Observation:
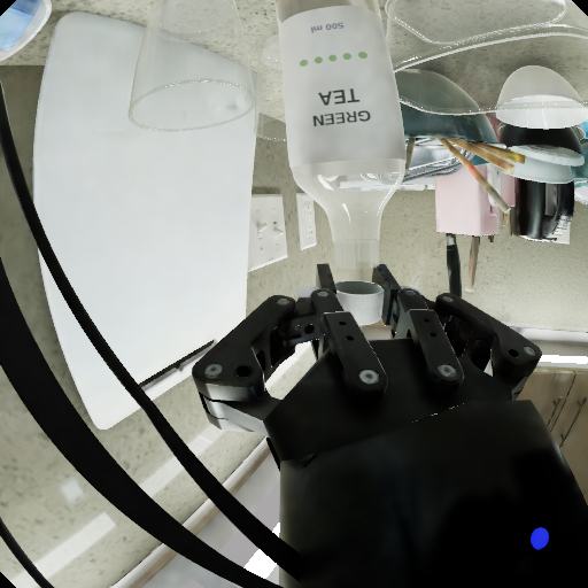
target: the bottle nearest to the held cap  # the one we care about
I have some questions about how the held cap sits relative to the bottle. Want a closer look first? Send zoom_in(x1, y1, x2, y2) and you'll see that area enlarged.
zoom_in(290, 240, 410, 360)
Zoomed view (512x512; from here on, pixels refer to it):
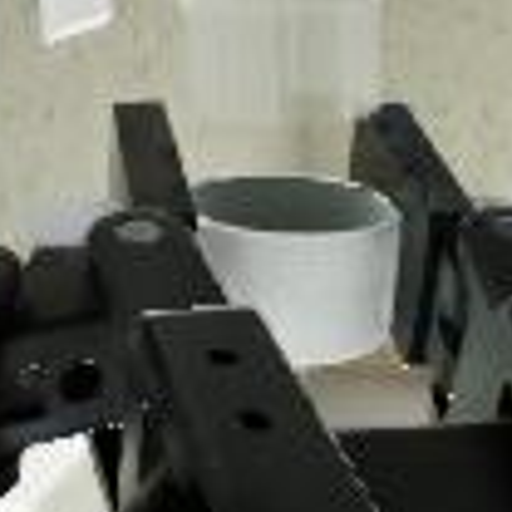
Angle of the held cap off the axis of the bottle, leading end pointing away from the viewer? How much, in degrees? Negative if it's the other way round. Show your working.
Leading end at [285, 202]
10 mm back along its center line: [281, 275]
If it were straight, that would be at [286, 275]
The difference has a component of 0.0 px away from the viewer
At about 2.56 px/mm, that's 0.0 / 2.56 = 0.0 mm
Its rear end leans asin(0.0 / 10) = 0° that way
Answer: 0
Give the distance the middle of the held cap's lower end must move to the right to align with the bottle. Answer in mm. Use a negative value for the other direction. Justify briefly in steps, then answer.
Leading end at [285, 202], bottle at [284, 107]
Gap along the axis ≈ 11.1 mm
Pushed straight on, it lands at [283, 118]
Its miss has a component of 1.2 px to the left
Scale that way ≈ 7.69 px/mm
Offset = 1.2 / 7.69 = 0.2 mm
Answer: 0.2
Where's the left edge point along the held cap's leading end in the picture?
[168, 196]
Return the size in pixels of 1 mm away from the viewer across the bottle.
1.5
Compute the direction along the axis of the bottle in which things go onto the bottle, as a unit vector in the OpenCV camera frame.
[-0.08, -0.95, -0.29]
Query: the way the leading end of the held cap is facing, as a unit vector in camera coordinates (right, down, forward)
[-0.01, -0.95, -0.31]
